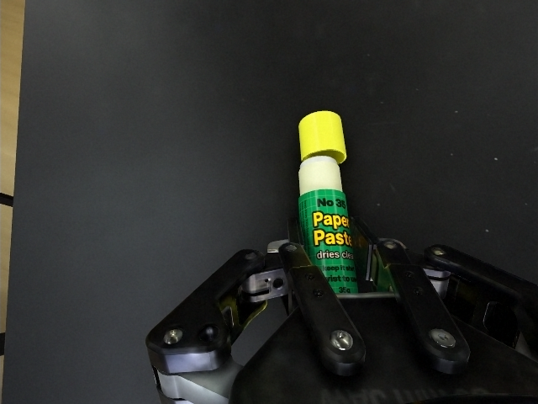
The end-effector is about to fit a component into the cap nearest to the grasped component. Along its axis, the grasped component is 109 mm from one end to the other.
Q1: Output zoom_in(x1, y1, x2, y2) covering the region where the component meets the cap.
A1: zoom_in(210, 90, 440, 320)
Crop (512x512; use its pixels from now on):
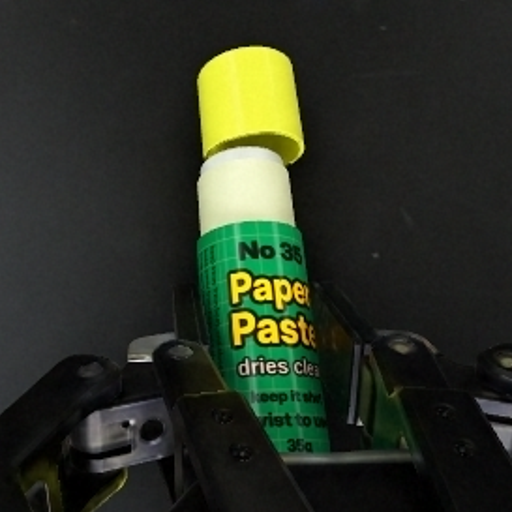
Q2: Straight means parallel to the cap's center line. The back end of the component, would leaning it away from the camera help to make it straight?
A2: Yes
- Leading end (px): (241, 166)
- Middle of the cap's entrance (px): (253, 156)
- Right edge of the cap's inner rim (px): (300, 149)
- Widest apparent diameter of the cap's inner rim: 93 px
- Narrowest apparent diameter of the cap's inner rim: 39 px
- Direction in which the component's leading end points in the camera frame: [-0.02, -0.93, 0.37]
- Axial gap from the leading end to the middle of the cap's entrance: 4 mm
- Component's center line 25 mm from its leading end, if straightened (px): (249, 244)
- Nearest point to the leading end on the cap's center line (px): (254, 167)
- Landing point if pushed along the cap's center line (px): (239, 155)
